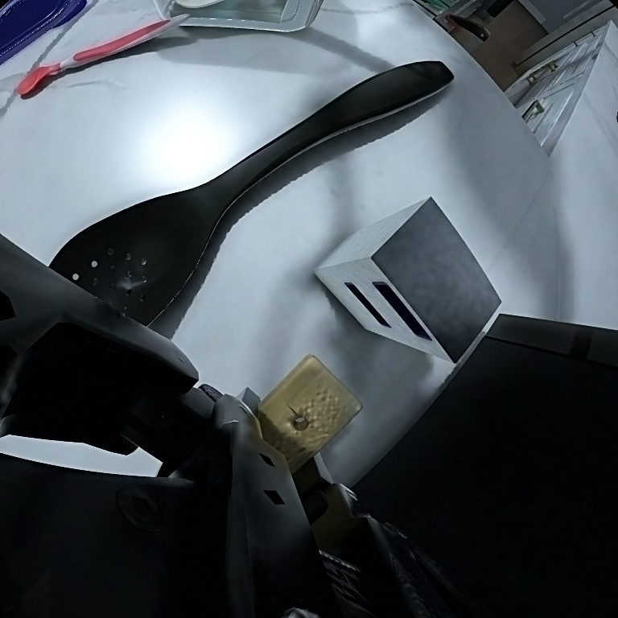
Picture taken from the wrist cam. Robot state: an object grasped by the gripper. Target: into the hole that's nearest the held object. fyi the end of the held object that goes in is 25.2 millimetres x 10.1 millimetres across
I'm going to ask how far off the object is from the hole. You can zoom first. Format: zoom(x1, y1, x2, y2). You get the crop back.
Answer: zoom(210, 220, 480, 490)
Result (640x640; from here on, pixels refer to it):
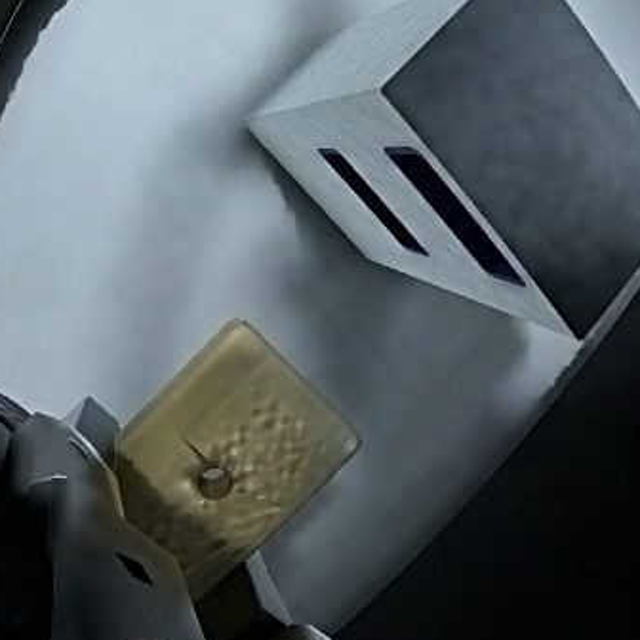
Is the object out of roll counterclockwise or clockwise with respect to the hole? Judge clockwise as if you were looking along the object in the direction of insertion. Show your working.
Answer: Across its leading end, its midline runs from (241, 315) to (360, 431)
Matched to the hole, that would run from (243, 317) to (356, 427)
So it's rolled about 9° counterclockwise
=> counterclockwise
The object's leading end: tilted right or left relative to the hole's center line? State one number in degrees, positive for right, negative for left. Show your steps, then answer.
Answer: Leading end at (302, 375)
20 mm back along its center line: (202, 473)
If it were straight, that would be at (202, 472)
The difference has a component of 0.7 px right
At about 6.97 px/mm, that's 0.7 / 6.97 = 0.1 mm
Its back end leans asin(0.1 / 20) = 0° that way
=> 0
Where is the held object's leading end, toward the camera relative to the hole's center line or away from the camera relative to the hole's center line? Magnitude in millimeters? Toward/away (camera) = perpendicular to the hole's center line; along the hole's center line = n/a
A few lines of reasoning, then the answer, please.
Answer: Leading end at (302, 375), hole at (455, 217)
Gap along the axis ≈ 33.4 mm
Pushed straight in, it lands at (460, 209)
Its miss has a component of 9.5 px toward the camera
Scale that way ≈ 1.95 px/mm
Offset = 9.5 / 1.95 = 4.9 mm
=> toward, 4.9 mm
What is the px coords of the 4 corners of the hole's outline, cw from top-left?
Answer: (387, 153), (419, 153), (523, 282), (484, 270)
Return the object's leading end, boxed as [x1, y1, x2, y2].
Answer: [237, 311, 369, 440]
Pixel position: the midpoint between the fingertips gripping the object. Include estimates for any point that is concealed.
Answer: (130, 509)
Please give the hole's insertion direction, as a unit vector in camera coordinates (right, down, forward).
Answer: [0.71, -0.70, 0.08]
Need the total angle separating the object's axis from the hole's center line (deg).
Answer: 1°
